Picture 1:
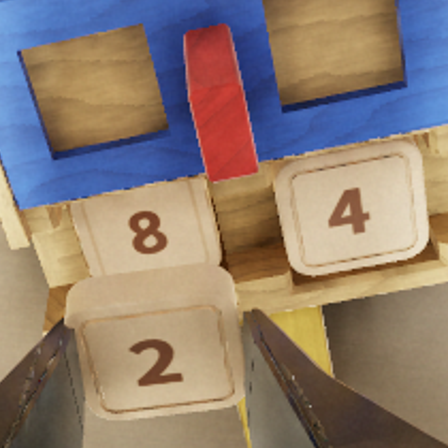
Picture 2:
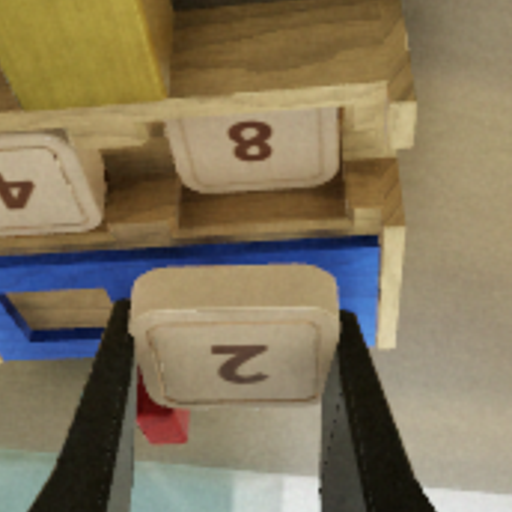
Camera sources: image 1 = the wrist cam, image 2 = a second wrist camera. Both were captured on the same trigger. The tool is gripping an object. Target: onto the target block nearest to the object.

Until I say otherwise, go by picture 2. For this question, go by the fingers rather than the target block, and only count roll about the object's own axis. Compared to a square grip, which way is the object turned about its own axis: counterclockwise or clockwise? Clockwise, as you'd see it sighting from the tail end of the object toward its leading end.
Counterclockwise
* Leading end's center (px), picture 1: (158, 328)
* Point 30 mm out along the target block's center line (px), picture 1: (145, 330)
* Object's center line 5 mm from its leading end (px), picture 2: (237, 349)
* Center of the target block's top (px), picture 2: (252, 142)

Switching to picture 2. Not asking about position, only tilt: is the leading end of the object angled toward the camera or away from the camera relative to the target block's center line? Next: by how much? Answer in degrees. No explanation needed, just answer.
Away, 5°

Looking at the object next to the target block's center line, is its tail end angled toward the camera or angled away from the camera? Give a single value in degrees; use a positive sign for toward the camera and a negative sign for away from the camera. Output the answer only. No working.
+5
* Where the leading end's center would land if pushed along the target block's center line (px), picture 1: (157, 224)

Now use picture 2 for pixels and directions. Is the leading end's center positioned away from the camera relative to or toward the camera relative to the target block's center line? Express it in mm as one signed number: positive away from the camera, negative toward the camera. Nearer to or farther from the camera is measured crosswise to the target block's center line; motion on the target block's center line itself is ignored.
+1.6

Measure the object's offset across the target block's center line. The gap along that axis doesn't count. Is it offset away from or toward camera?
Away
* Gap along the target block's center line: 31.7 mm
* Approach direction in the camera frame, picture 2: [0.02, -0.83, 0.56]
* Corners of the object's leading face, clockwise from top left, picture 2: (127, 266), (338, 260), (331, 364), (154, 368)
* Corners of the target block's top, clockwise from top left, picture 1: (60, 188), (199, 160), (226, 273), (97, 298)

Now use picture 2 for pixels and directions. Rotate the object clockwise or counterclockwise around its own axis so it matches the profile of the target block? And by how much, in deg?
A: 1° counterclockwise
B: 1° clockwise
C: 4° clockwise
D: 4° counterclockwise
D

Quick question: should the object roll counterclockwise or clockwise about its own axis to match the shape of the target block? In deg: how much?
Counterclockwise, 4°
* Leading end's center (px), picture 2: (237, 319)
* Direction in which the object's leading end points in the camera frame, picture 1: [-0.02, -0.56, 0.83]
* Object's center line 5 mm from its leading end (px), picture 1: (158, 350)
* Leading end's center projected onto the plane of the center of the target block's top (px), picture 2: (238, 148)
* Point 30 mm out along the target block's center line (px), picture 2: (254, 304)
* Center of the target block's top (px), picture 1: (146, 232)

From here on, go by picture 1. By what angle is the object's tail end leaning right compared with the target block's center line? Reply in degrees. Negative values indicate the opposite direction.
+1
